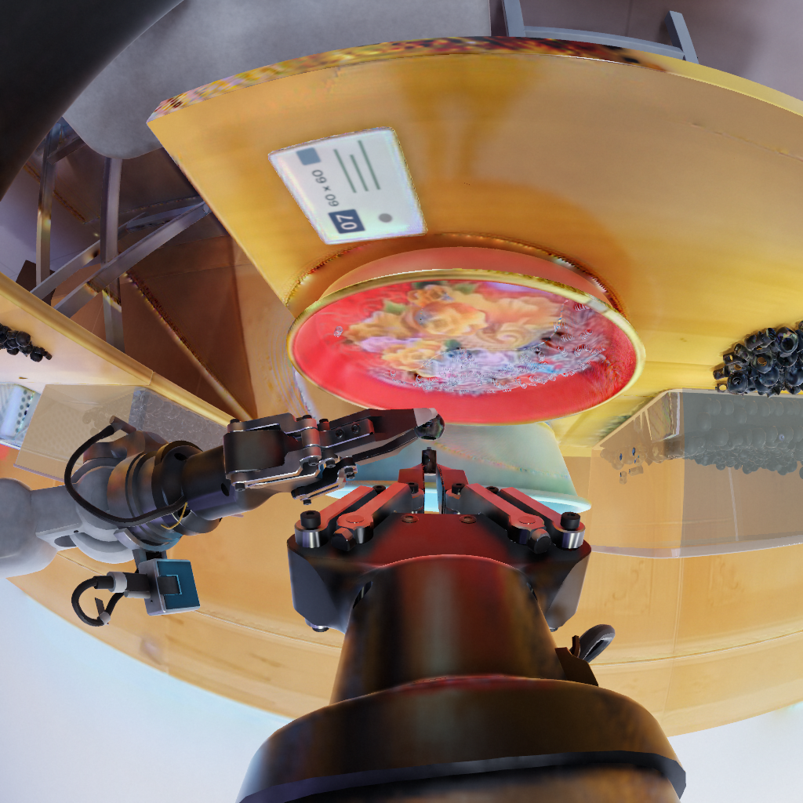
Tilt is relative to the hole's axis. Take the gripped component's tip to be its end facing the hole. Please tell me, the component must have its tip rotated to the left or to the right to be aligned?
To the right.
